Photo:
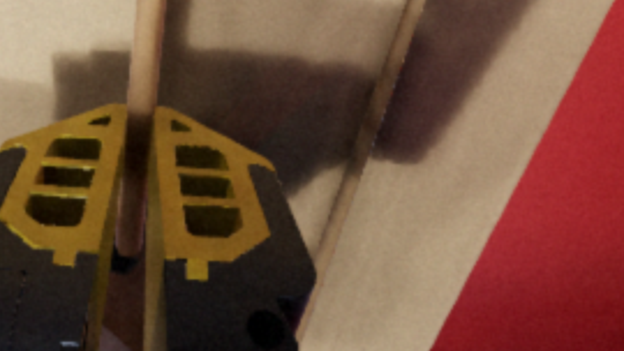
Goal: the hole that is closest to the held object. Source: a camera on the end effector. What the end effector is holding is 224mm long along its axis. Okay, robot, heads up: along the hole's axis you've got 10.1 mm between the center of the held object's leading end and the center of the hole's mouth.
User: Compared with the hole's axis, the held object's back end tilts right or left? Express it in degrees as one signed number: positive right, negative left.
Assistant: -1

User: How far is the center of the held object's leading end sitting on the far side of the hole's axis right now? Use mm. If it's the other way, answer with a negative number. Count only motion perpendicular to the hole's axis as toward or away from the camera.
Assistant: -3

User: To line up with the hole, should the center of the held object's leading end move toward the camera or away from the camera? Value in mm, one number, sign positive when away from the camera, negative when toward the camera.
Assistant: 3

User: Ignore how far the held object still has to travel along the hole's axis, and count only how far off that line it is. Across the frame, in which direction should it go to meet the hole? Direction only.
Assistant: left

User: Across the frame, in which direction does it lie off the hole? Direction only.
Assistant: right

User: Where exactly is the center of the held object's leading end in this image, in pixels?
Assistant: (128, 246)

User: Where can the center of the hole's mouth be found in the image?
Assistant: (119, 258)

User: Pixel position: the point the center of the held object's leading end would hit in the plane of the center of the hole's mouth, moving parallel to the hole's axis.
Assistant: (125, 268)

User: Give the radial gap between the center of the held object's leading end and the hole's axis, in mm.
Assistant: 4 mm
